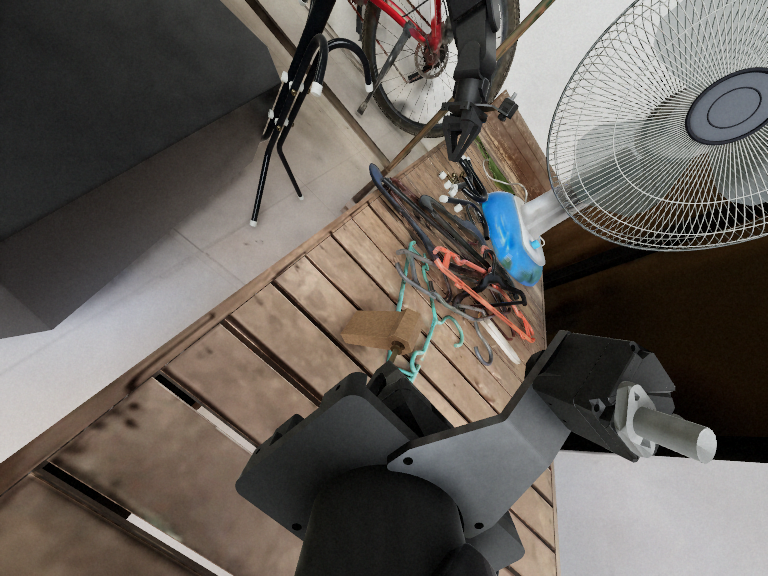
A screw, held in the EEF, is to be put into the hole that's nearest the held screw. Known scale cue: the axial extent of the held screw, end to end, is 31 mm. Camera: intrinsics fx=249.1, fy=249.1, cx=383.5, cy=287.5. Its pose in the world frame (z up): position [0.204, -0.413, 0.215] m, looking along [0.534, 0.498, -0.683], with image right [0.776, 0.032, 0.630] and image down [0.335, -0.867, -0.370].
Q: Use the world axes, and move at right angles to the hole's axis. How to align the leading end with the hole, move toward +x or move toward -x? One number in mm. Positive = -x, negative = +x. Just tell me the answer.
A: -1.1
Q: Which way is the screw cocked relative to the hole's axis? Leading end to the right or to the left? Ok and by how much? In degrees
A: 0°
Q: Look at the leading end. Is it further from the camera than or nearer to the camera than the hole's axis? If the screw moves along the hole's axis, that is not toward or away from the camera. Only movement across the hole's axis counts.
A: nearer
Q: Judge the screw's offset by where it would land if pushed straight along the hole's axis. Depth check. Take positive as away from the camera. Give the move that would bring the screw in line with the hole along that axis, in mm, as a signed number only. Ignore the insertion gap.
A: +3.1
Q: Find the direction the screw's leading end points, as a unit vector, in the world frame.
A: [0.51, 0.86, -0.07]
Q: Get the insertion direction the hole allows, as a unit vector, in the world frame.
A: [0.48, 0.88, 0.00]
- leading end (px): (397, 347)
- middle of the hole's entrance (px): (398, 345)
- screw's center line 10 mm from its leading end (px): (393, 356)
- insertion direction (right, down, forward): [0.40, -0.60, 0.69]
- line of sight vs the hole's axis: 56°
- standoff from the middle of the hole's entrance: 4.6 mm
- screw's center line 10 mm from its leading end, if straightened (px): (392, 357)
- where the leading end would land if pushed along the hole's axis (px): (399, 343)
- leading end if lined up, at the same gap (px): (396, 349)
